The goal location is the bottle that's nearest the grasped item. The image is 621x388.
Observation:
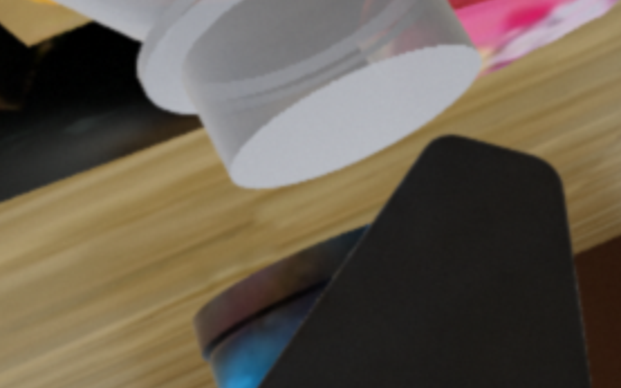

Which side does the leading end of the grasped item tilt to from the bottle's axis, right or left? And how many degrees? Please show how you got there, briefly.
Leading end at (357, 269)
10 mm back along its center line: (394, 372)
If it were straight, that would be at (404, 368)
The difference has a component of 9.9 px left
At about 11.11 px/mm, that's 9.9 / 11.11 = 0.9 mm
Its tail end leans asin(0.9 / 10) = 5° that way, so its leading end points right
So: right, 5 degrees
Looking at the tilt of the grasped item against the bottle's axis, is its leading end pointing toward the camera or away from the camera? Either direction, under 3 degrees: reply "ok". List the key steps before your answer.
Leading end at (357, 269)
10 mm back along its center line: (394, 372)
If it were straight, that would be at (404, 368)
The difference has a component of 0.2 px toward the camera
At about 1.25 px/mm, that's 0.2 / 1.25 = 0.2 mm
Its tail end leans asin(0.2 / 10) = 1° that way, so its leading end points away from the camera
So: ok
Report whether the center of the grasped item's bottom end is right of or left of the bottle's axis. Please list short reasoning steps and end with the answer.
Leading end at (357, 269), bottle at (356, 121)
Gap along the axis ≈ 12.5 mm
Pushed straight on, it lands at (301, 152)
Its miss has a component of 63.3 px left
Scale that way ≈ 10.65 px/mm
Offset = 63.3 / 10.65 = 5.9 mm
So: left
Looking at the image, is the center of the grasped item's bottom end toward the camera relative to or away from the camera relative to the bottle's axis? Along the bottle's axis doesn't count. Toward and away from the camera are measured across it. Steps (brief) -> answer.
Leading end at (357, 269), bottle at (356, 121)
Gap along the axis ≈ 12.5 mm
Pushed straight on, it lands at (301, 152)
Its miss has a component of 4.1 px away from the camera
Scale that way ≈ 3.11 px/mm
Offset = 4.1 / 3.11 = 1.3 mm
So: away
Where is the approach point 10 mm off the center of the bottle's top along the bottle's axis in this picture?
(403, 215)
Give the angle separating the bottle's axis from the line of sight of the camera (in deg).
73 degrees
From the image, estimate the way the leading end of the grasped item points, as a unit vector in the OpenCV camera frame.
[-0.33, -0.90, 0.27]
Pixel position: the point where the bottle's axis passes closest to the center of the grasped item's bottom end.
(414, 239)
